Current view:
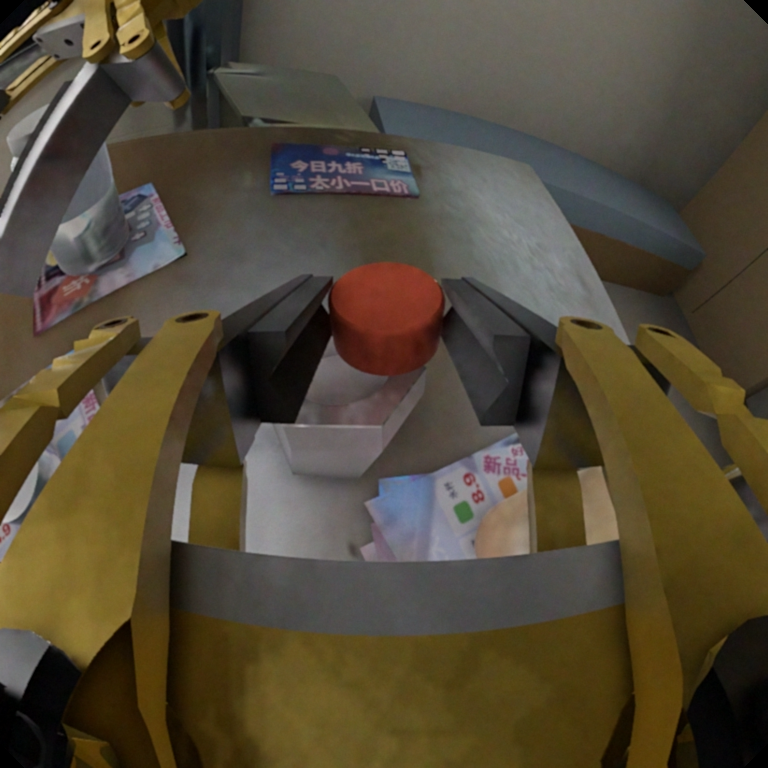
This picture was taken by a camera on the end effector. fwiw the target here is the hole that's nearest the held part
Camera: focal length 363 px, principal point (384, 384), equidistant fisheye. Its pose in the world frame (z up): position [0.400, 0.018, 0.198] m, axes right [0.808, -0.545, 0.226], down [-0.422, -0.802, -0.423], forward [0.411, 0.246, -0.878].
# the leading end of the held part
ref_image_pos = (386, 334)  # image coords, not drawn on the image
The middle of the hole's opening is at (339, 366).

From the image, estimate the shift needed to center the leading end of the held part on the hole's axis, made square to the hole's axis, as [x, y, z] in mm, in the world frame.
[-13.3, 14.5, -6.1]
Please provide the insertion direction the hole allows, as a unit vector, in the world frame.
[0.00, -0.39, -0.92]
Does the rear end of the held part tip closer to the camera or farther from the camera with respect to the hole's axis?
Closer
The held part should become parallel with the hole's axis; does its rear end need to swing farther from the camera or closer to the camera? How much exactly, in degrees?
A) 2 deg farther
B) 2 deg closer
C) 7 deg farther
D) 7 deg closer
C
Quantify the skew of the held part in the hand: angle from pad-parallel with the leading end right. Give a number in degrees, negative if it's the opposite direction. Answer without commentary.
1
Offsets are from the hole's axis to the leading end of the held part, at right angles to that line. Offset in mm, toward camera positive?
6.6 mm
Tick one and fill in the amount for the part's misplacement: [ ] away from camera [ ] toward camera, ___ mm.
Toward camera, 6.6 mm
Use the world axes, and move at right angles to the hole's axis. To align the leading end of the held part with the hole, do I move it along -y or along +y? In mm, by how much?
+y, 14.5 mm
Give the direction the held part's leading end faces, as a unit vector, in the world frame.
[0.07, -0.30, -0.95]
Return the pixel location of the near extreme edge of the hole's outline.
(339, 405)
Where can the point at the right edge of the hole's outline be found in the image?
(390, 363)
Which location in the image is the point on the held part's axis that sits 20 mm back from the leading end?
(386, 292)
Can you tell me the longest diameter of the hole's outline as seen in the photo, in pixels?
101 px
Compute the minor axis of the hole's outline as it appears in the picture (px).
69 px
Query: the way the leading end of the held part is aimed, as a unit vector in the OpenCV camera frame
[0.00, 0.61, 0.79]
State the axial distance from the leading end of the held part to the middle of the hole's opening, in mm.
20.8 mm
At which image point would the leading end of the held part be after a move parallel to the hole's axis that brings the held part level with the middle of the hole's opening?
(386, 374)
